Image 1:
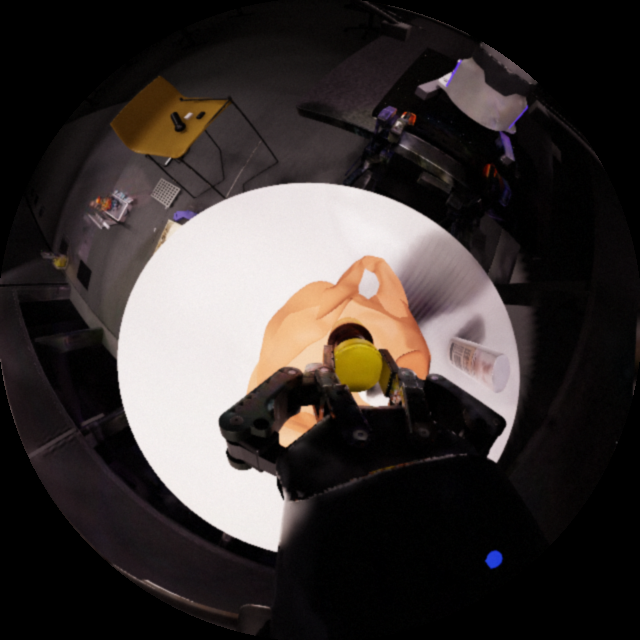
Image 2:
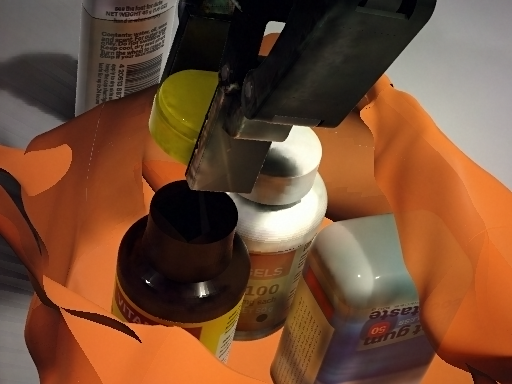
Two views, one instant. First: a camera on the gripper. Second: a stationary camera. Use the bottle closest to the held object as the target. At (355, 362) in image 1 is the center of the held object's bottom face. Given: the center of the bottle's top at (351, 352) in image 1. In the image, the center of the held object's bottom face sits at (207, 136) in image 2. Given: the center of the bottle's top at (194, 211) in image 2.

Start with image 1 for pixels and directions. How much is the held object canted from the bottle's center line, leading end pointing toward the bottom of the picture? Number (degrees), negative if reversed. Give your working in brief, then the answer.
Leading end at (355, 362)
10 mm back along its center line: (356, 368)
If it were straight, that would be at (355, 366)
The difference has a component of 2.2 px toward the bottom of the picture
At about 1.29 px/mm, that's 2.2 / 1.29 = 1.7 mm
Its tail end leans asin(1.7 / 10) = 10° that way, so its leading end points toward the top of the picture
Answer: -10
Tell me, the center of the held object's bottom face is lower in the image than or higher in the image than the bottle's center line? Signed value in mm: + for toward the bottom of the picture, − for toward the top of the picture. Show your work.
Leading end at (355, 362), bottle at (351, 352)
Gap along the axis ≈ 35.2 mm
Pushed straight on, it lands at (352, 352)
Its miss has a component of 0.1 px toward the top of the picture
Scale that way ≈ 1.04 px/mm
Offset = 0.1 / 1.04 = 0.1 mm
Answer: -0.1
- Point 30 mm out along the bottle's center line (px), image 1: (353, 360)
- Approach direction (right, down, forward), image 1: [0.09, -0.09, 0.99]
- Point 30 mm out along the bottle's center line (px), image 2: (206, 149)
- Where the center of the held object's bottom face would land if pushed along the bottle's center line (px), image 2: (193, 209)
